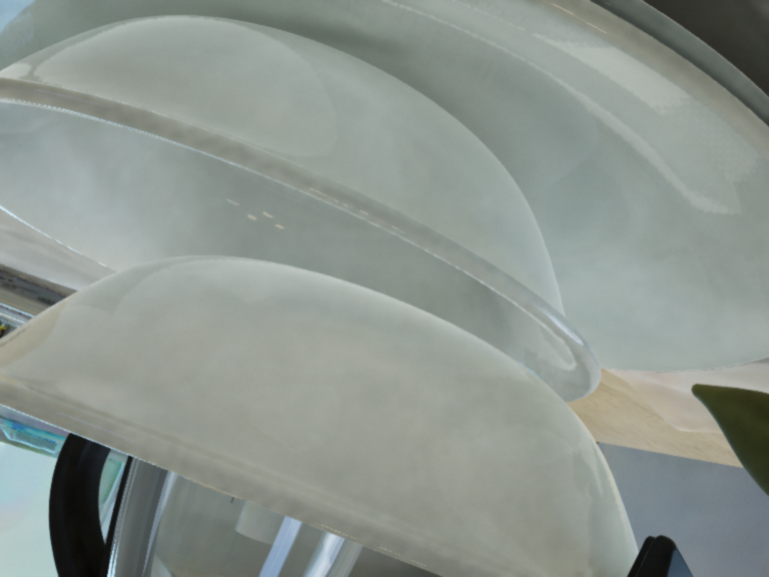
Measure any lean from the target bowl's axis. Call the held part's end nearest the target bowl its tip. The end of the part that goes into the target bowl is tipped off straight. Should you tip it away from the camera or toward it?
toward
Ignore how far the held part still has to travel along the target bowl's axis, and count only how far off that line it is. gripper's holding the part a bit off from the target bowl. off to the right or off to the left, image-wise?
to the right
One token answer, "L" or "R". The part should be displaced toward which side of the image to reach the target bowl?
L
